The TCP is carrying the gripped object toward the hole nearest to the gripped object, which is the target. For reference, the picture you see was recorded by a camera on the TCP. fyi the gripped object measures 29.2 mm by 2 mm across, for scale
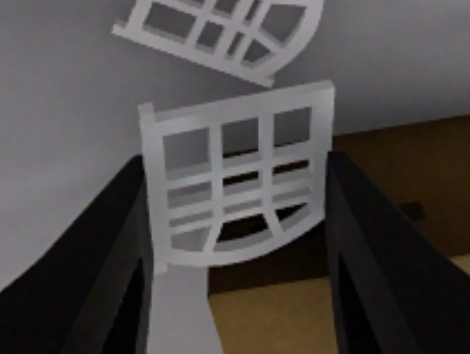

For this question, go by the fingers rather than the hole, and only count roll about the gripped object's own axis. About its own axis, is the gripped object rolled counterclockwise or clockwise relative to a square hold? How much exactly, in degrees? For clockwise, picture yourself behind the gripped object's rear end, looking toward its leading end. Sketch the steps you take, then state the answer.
Across its leading end, its midline runs from (197, 267) to (284, 245)
Square in the fingers, that would run from (197, 257) to (286, 254)
So it's rolled about 15° counterclockwise
So: Counterclockwise, 15 degrees
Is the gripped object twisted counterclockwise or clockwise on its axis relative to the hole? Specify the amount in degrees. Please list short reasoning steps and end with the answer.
Across its leading end, its midline runs from (197, 267) to (284, 245)
Matched to the hole, that would run from (197, 257) to (286, 254)
So it's rolled about 14° counterclockwise
So: Counterclockwise, 14 degrees
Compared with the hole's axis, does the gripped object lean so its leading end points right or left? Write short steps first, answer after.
Leading end at (242, 256)
30 mm back along its center line: (240, 115)
If it were straight, that would be at (206, 119)
The difference has a component of 33.6 px right
At about 6.78 px/mm, that's 33.6 / 6.78 = 5.0 mm
Its rear end leans asin(5.0 / 30) = 10° that way, so its leading end points left
So: Left
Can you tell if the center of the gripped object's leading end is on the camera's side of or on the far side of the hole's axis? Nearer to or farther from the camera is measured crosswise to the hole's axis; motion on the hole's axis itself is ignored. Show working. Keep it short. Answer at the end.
Leading end at (242, 256), hole at (335, 223)
Gap along the axis ≈ 2.9 mm
Pushed straight in, it lands at (245, 267)
Its miss has a component of 22.0 px towards the camera
Scale that way ≈ 4.98 px/mm
Offset = 22.0 / 4.98 = 4.4 mm
So: Camera's side
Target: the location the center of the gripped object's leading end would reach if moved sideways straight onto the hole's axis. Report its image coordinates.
(333, 212)
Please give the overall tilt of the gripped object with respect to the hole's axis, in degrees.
10 degrees
